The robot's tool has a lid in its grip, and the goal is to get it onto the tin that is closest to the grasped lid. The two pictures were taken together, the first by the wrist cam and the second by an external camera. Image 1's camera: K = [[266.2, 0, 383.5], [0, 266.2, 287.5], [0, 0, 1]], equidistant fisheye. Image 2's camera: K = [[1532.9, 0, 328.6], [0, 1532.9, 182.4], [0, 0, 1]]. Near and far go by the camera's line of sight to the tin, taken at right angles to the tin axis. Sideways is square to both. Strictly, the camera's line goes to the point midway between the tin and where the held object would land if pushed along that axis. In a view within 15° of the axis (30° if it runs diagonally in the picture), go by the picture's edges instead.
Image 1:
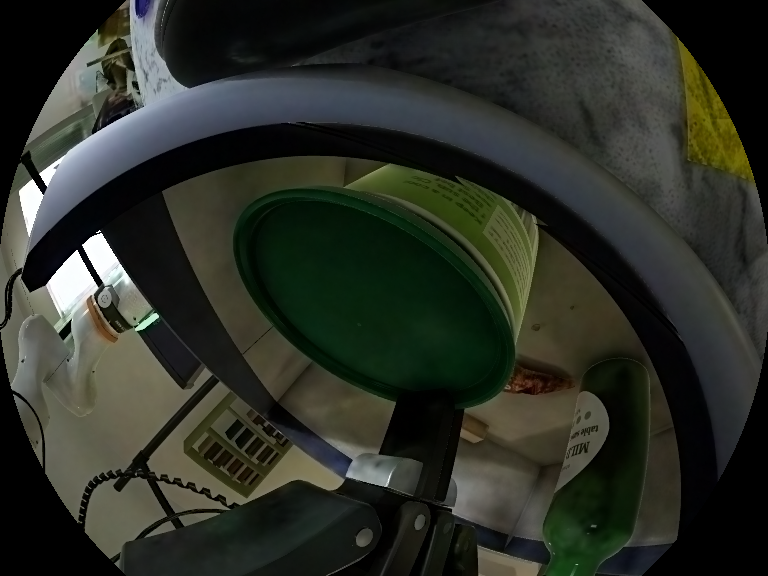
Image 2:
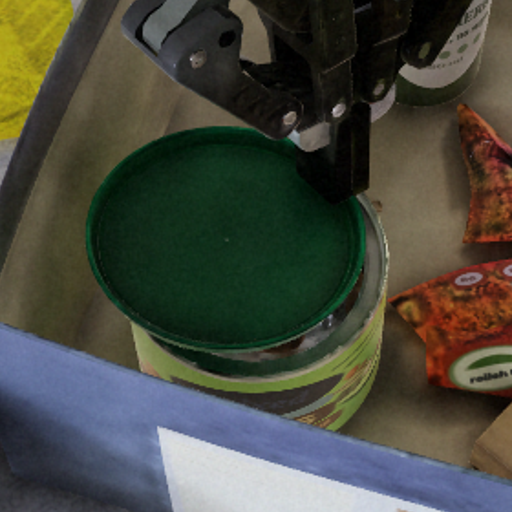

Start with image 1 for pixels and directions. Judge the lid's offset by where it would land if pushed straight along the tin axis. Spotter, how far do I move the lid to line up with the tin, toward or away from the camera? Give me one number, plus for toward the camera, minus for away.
-8 mm

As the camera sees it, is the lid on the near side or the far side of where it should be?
the near side

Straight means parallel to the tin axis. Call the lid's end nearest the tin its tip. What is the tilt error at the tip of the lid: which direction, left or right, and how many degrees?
Left, 8°

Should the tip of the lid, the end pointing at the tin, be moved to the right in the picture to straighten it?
Yes

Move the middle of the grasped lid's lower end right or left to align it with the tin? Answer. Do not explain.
Right
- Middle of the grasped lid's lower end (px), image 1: (361, 321)
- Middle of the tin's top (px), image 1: (382, 319)
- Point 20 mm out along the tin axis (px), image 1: (346, 363)
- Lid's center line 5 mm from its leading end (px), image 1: (352, 334)
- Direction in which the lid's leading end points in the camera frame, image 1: [0.42, -0.68, 0.60]
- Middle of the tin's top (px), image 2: (255, 256)
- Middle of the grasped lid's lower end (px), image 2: (226, 241)
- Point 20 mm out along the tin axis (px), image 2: (253, 224)
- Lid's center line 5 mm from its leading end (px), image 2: (226, 232)
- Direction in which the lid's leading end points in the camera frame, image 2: [-0.09, 0.63, 0.77]
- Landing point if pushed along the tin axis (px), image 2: (227, 257)
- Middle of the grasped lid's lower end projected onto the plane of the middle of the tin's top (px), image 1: (379, 300)

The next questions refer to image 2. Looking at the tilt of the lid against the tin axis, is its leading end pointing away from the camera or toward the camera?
Toward

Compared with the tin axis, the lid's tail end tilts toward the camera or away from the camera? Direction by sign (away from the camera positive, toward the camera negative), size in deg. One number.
7
